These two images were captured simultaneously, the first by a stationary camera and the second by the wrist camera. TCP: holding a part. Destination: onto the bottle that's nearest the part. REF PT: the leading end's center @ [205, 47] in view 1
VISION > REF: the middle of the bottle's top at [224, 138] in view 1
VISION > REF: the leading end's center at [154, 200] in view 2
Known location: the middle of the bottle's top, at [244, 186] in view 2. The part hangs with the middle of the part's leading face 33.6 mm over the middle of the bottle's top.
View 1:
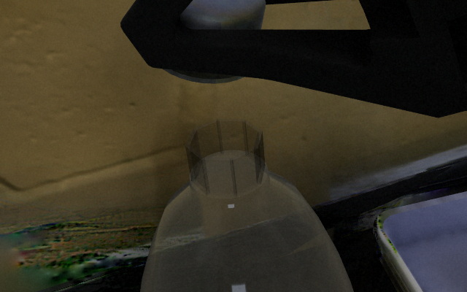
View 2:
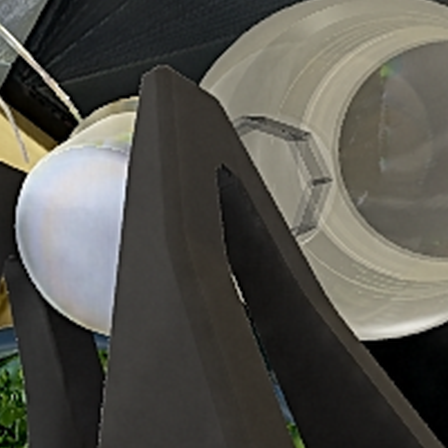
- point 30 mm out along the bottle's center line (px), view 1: [213, 54]
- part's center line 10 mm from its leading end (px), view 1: [208, 17]
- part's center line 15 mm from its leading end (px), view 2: [113, 237]
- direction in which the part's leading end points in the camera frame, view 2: [0.40, -0.34, 0.85]
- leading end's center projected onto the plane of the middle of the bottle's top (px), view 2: [227, 187]
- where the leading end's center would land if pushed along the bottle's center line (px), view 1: [218, 143]

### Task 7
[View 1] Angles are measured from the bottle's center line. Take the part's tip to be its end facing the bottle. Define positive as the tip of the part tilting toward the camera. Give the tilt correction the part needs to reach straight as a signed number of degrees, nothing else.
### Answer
11

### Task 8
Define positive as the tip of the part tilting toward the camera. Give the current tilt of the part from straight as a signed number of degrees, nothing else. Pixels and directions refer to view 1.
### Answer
-11

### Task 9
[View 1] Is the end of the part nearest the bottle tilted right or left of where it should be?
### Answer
left

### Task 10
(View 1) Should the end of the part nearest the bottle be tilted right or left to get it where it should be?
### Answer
right

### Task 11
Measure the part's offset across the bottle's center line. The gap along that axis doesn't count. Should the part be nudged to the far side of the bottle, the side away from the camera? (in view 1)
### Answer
Yes

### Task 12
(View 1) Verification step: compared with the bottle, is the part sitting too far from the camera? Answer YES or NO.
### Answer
NO

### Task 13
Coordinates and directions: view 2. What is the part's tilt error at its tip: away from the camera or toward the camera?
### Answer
The tip is off by 4° toward the camera.
